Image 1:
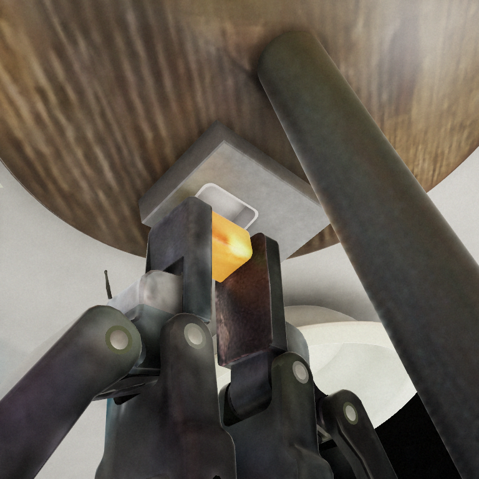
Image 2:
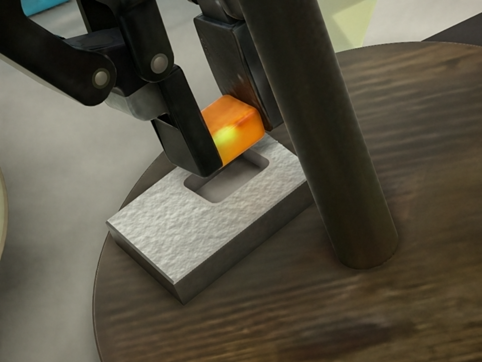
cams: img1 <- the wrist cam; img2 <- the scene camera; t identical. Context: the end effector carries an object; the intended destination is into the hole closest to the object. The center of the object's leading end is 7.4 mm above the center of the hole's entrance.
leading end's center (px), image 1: (211, 231)
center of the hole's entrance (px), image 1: (218, 216)
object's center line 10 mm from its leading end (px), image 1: (216, 256)
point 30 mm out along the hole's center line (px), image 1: (240, 290)
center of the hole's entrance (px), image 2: (226, 172)
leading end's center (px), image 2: (226, 147)
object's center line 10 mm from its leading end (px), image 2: (216, 124)
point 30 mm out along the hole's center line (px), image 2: (197, 106)
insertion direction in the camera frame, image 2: [0.27, 0.65, 0.70]
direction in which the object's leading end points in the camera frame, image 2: [0.30, 0.69, 0.66]
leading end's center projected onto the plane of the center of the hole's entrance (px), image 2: (233, 163)
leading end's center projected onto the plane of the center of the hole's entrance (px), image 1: (207, 214)

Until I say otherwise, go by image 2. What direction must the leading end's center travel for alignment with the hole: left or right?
left

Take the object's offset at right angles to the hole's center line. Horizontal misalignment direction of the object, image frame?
right

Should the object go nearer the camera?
Yes

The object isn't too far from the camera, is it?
Yes, it is.

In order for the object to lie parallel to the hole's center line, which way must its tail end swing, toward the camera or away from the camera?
toward

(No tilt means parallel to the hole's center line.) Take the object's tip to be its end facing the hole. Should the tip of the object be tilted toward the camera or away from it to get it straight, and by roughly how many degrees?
Away from the camera, 3°

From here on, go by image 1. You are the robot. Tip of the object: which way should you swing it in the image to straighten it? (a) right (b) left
b
